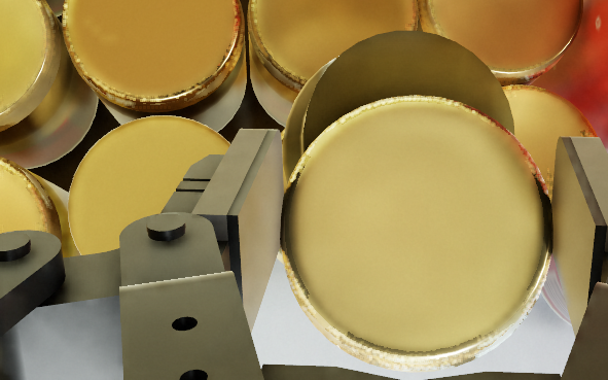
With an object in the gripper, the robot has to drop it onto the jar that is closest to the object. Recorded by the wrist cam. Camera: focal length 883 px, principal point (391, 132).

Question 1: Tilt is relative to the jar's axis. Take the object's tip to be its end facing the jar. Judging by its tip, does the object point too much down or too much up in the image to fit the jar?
down

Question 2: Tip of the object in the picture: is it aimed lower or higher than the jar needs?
lower

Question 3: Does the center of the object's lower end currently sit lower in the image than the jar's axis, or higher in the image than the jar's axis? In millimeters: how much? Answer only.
lower, 21 mm

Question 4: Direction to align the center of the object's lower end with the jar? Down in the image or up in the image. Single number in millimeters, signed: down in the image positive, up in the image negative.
-21

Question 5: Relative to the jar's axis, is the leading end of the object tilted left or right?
right

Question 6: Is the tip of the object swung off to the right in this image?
Yes.
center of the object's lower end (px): (416, 234)
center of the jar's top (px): (412, 132)
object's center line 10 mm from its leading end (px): (416, 221)
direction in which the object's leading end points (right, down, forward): [0.02, 0.34, 0.94]

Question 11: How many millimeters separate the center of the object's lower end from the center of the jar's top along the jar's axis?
Unclear when looking along the axis: roughly 0 to 11 mm. A side view would help.
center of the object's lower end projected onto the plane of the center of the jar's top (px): (410, 236)
